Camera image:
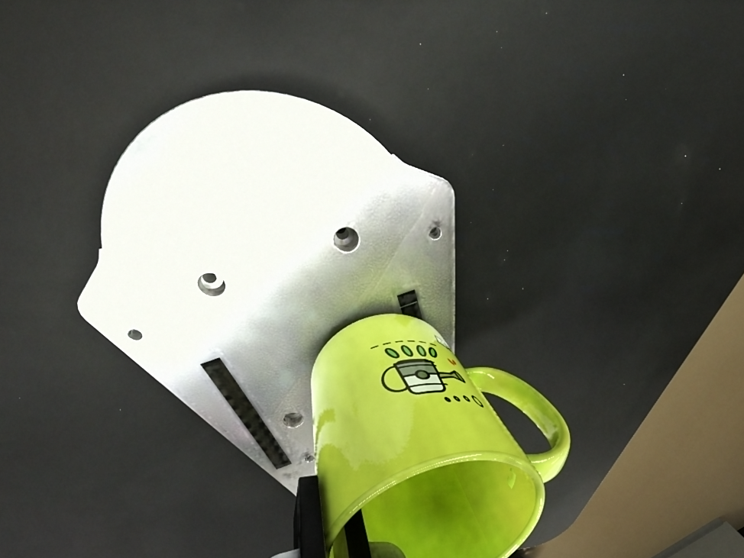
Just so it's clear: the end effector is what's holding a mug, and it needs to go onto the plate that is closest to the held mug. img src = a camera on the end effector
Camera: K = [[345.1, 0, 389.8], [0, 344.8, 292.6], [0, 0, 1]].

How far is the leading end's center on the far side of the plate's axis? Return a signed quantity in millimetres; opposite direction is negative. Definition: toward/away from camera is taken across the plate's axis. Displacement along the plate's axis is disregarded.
11.7
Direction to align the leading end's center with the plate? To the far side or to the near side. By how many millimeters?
Near side, 11.7 mm
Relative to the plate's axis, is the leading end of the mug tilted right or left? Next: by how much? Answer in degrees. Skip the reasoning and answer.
Left, 1 deg
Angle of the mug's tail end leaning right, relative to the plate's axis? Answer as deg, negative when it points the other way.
1
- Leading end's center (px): (382, 372)
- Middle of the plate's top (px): (327, 363)
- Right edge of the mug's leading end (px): (446, 356)
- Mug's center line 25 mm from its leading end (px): (392, 401)
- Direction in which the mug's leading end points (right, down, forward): [-0.24, -0.43, 0.87]
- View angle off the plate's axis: 38 deg
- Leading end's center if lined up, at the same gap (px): (327, 369)
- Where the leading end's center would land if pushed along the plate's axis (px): (380, 366)
